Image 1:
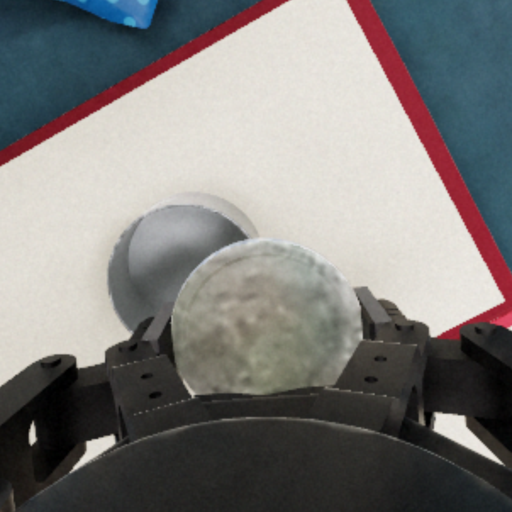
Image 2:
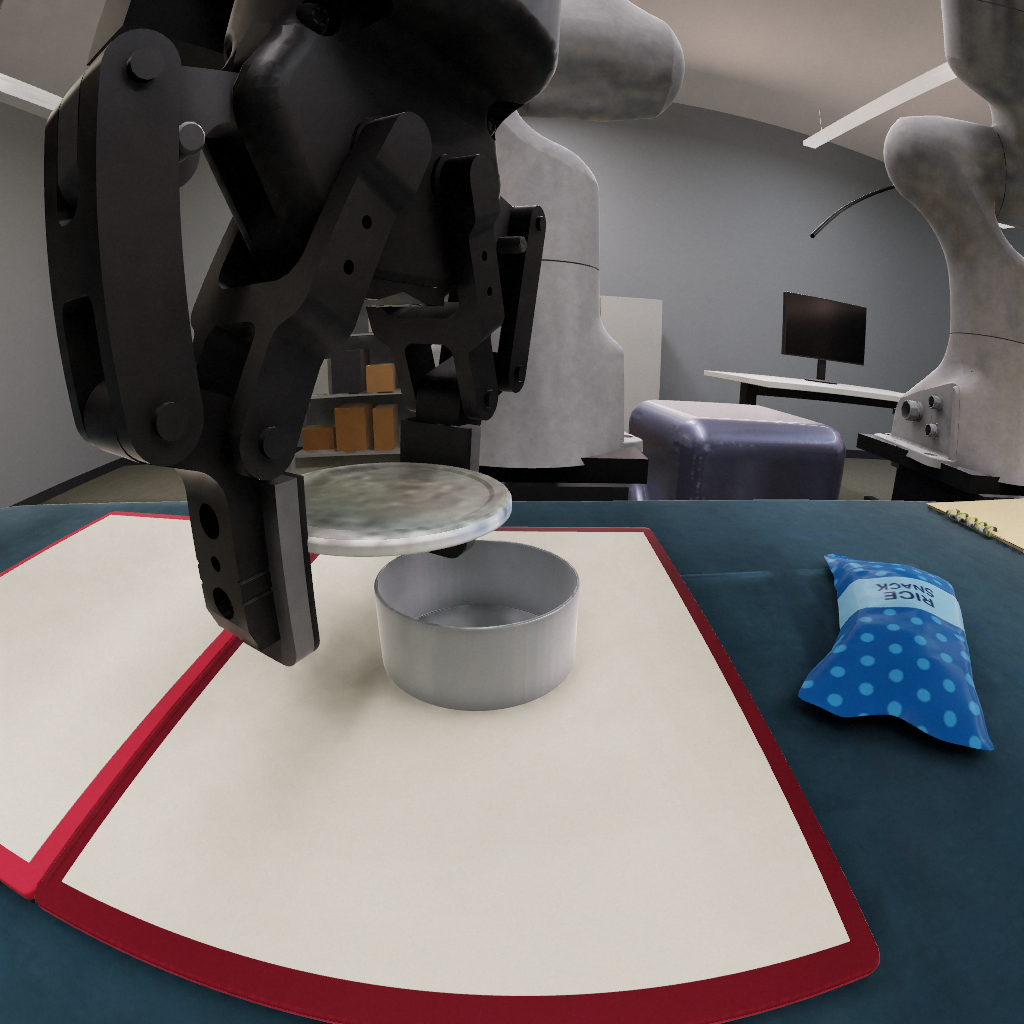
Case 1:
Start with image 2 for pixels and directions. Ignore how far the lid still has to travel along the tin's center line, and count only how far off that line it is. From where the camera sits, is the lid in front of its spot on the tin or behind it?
in front
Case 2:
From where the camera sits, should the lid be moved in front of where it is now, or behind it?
behind
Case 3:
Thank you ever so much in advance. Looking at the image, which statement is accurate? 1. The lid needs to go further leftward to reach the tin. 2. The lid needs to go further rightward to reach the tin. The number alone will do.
2
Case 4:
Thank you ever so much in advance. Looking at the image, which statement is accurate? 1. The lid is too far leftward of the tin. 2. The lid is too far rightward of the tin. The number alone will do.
1
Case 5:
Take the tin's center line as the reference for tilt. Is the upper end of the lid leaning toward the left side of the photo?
No
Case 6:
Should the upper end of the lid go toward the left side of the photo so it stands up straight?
Yes
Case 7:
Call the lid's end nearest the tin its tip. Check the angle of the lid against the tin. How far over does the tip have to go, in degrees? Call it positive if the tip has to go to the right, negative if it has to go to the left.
+2°
